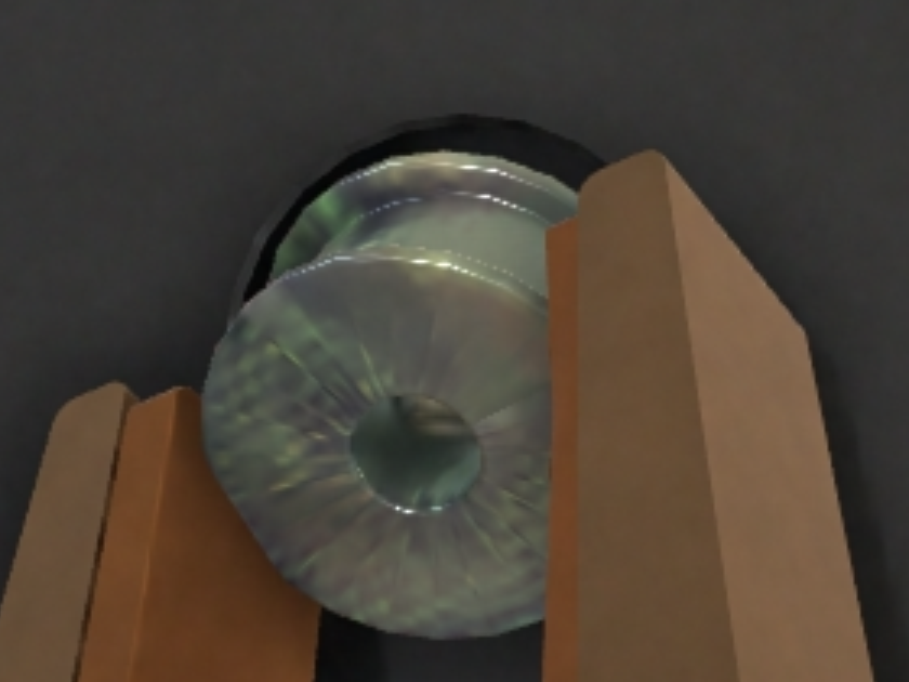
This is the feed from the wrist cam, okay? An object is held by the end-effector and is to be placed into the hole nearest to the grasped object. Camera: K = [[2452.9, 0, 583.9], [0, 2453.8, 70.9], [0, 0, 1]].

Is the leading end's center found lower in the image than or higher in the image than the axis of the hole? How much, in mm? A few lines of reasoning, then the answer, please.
Leading end at (467, 338), hole at (464, 350)
Gap along the axis ≈ 8.8 mm
Pushed straight in, it lands at (467, 337)
Its miss has a component of 13.2 px toward the top of the picture
Scale that way ≈ 18.97 px/mm
Offset = 13.2 / 18.97 = 0.7 mm
Answer: 0.7 mm higher
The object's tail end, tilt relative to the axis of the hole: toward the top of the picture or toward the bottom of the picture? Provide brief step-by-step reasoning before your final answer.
Leading end at (467, 338)
10 mm back along its center line: (419, 446)
If it were straight, that would be at (467, 338)
The difference has a component of 108.5 px toward the bottom of the picture
At about 22.1 px/mm, that's 108.5 / 22.1 = 4.9 mm
Its tail end leans asin(4.9 / 10) = 29° that way, so its leading end points toward the top of the picture
Answer: down
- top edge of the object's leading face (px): (441, 149)
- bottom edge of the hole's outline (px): (462, 593)
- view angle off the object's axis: 33°
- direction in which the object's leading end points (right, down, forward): [0.18, -0.40, 0.90]
